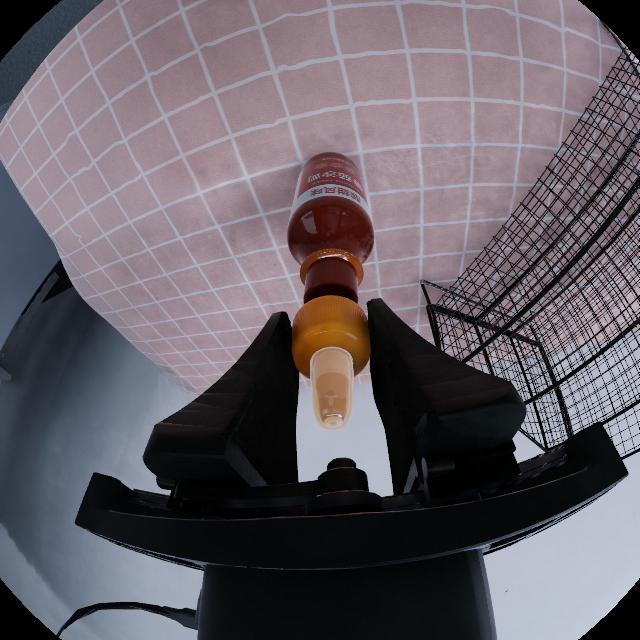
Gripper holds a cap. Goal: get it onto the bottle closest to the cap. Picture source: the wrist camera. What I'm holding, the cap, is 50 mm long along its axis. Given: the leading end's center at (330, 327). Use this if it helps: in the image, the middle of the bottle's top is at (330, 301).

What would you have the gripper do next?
Swing the cap's back end 3° left and 16° away from the camera, pivoting on its leading end. Shift the cap 2.5 mm towards the camera. Then push it straight on.
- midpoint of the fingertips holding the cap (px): (330, 328)
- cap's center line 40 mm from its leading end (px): (335, 401)
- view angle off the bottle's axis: 47°
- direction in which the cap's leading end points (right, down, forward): [-0.01, -0.56, 0.83]
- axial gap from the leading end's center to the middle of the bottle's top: 12.6 mm
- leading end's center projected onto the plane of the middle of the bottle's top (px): (330, 305)
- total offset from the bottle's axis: 2.5 mm
